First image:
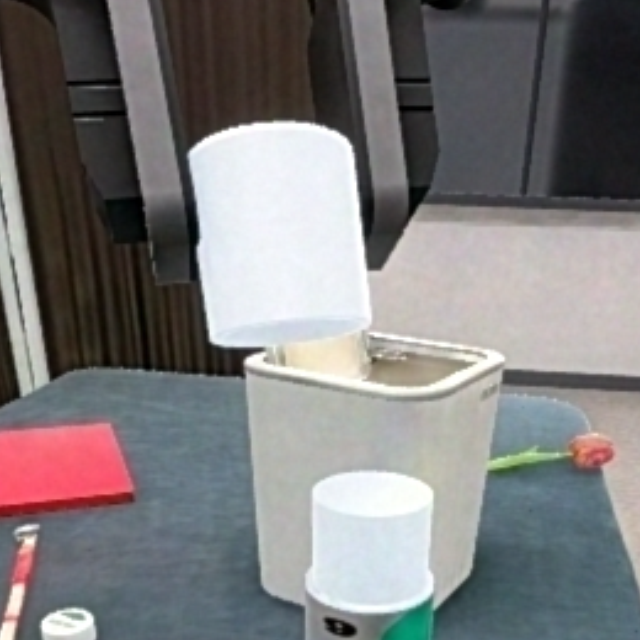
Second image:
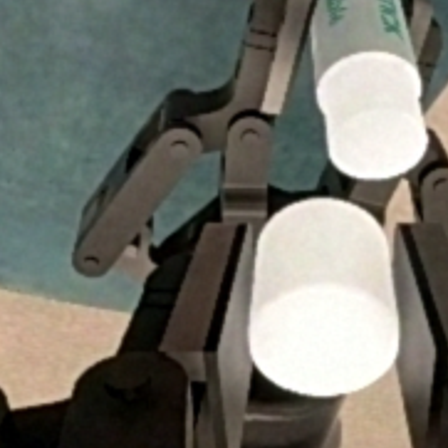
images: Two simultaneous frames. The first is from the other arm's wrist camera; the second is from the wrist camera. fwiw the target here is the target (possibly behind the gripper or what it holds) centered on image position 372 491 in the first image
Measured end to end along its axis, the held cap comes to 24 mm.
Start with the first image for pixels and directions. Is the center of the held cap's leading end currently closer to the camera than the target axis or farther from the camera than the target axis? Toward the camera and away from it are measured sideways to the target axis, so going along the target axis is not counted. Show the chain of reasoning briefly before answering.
The first image: leading end at (291, 333), target at (372, 491)
The second image: leading end at (322, 254), target at (378, 147)
Let g be the gap along the axis, d the offset away from the first image's camera, and s the offset to the right in the first image
s ≈ -12.8 mm
In the first image it looks 22.4 mm out along the axis: 0.93 g + 0.38 d + 0.02 s = 22.4
In the second image it looks 17.2 mm out along the axis: 0.73 g - 0.62 d + 0.27 s = 17.2
Solving: g = 25.6 mm, d = -3.1 mm
So: Closer
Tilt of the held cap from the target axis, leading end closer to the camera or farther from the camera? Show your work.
If it were straight, the held cap would be seen about 79° from end-on
It's seen about 98° from end-on
Its rear end leans 98 - 79 = 19° farther from the camera, so its leading end points closer to the camera
So: Closer
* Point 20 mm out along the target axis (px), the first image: (376, 370)
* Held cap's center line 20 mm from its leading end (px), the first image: (272, 186)
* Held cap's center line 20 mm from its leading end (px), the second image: (323, 328)
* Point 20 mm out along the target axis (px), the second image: (391, 225)
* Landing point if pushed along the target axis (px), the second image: (313, 149)
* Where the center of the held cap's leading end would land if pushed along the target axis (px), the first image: (294, 497)
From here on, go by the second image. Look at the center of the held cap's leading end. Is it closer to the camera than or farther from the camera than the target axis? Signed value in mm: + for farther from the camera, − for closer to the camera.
-1.6
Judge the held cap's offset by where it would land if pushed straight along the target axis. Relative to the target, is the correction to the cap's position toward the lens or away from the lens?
Away from the lens
